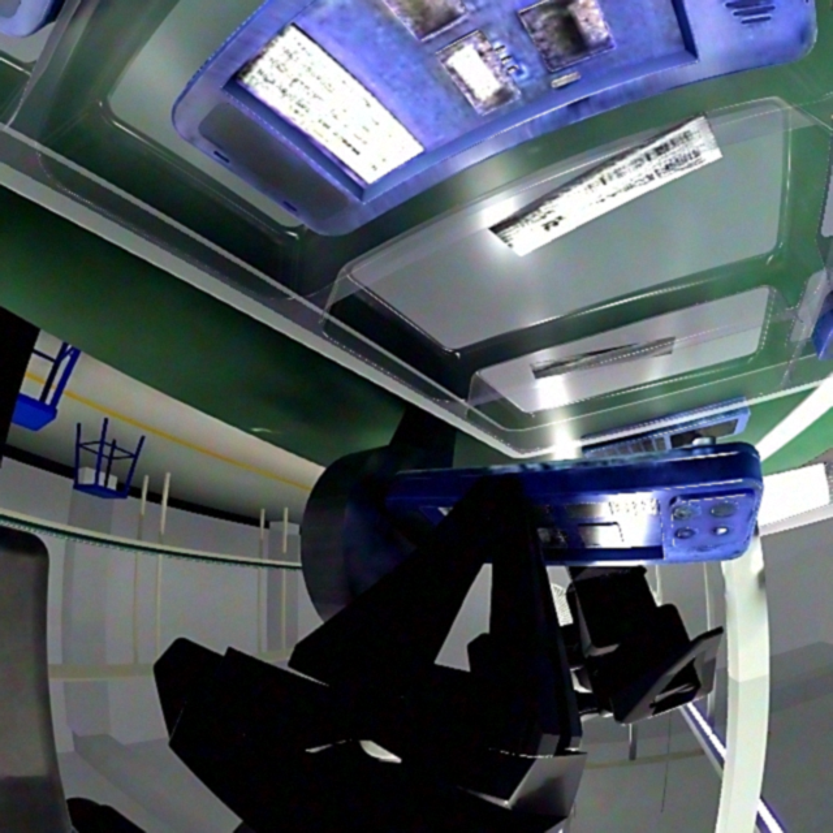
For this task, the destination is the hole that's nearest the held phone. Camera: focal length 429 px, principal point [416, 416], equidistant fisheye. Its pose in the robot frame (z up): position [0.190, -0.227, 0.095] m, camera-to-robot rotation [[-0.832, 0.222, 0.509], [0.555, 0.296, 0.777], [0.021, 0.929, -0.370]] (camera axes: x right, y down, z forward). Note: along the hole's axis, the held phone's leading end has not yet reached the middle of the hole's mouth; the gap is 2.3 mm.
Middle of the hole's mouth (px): [417, 547]
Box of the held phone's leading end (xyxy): [379, 475, 446, 558]
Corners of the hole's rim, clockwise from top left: [384, 494], [451, 560], [445, 590], [373, 529]
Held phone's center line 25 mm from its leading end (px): [469, 521]
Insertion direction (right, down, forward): [-0.83, 0.22, 0.51]
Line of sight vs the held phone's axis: 54.7 degrees
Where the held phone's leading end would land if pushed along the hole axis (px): [411, 520]
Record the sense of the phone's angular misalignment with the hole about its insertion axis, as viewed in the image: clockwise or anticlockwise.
anticlockwise
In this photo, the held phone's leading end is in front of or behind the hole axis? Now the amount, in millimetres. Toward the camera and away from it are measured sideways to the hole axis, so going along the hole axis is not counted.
2.3 mm in front
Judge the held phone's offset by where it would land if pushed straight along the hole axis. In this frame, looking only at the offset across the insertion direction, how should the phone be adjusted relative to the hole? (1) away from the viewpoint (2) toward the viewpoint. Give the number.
1
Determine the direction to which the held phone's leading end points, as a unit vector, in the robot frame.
[0.99, 0.02, -0.12]
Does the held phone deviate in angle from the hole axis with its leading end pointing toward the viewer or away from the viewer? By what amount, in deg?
2.1 degrees away
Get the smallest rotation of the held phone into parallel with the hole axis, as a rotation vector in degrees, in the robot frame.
[0, -7, -1]
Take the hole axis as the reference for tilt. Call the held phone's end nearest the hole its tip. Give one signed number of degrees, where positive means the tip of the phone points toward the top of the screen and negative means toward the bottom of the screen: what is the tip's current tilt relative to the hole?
6.4
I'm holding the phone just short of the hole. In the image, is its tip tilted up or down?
Up
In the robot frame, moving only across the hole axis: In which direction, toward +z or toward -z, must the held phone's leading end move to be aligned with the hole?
+z
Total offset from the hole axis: 11.6 mm
